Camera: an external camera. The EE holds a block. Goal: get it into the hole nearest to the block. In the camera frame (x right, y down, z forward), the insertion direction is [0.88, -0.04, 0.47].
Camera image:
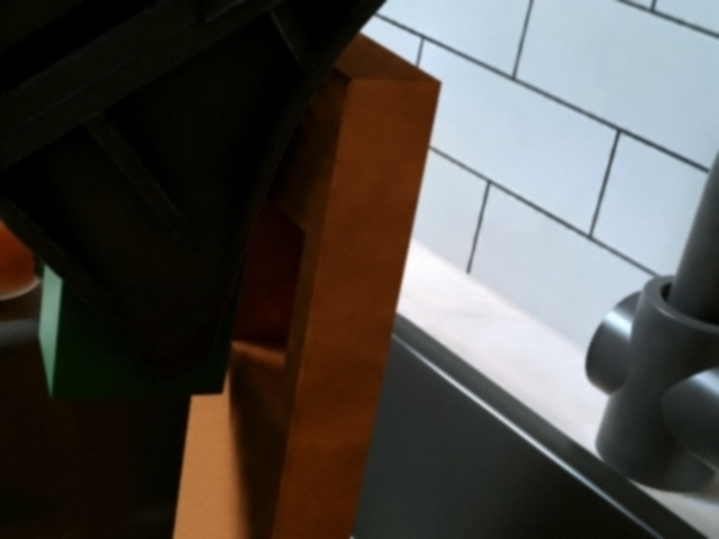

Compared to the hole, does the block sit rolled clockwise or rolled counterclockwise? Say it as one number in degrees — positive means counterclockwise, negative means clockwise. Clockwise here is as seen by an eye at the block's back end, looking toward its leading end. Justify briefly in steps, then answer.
Across its leading end, its midline runs from [211, 363] to [234, 224]
Matched to the hole, that would run from [212, 367] to [232, 220]
So it's rolled about 6° clockwise
Answer: -6

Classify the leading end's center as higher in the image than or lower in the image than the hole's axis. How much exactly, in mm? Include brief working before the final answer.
Leading end at [222, 296], hole at [264, 291]
Gap along the axis ≈ 8.1 mm
Pushed straight in, it lands at [254, 294]
Its miss has a component of 2.7 px down in the image
Scale that way ≈ 4.31 px/mm
Offset = 2.7 / 4.31 = 0.6 mm
Answer: Lower, 0.6 mm

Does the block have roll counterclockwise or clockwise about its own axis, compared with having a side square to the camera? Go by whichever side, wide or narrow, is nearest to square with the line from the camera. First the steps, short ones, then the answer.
Across its leading end, its midline runs from [211, 363] to [234, 224]
Square to the camera, that would run from [222, 378] to [222, 214]
So it's rolled about 32° clockwise
Answer: Clockwise

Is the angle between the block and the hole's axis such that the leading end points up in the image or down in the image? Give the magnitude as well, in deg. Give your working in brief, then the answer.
Leading end at [222, 296]
30 mm back along its center line: [90, 296]
If it were straight, that would be at [94, 303]
The difference has a component of 7.4 px up in the image
At about 4.53 px/mm, that's 7.4 / 4.53 = 1.6 mm
Its back end leans asin(1.6 / 30) = 3° that way, so its leading end points down in the image
Answer: Down, 3°

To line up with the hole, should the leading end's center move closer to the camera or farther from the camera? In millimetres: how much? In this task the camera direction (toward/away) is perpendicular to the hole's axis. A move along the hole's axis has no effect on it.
Closer, 6.1 mm

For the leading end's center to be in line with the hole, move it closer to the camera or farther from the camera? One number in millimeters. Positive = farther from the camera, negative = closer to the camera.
-6.1

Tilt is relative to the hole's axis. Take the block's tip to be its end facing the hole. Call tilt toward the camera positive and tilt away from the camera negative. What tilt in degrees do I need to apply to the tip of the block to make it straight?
-6°

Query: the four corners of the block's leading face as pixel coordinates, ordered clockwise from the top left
[221, 197], [248, 253], [223, 395], [199, 333]

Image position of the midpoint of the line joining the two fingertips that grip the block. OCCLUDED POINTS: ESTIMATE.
[175, 332]

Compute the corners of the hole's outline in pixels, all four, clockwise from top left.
[252, 180], [305, 232], [277, 404], [229, 341]

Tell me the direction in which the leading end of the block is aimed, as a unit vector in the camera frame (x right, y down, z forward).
[0.93, 0.01, 0.37]

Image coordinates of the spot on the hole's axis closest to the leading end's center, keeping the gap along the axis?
[232, 292]

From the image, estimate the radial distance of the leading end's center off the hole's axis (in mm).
6.1 mm
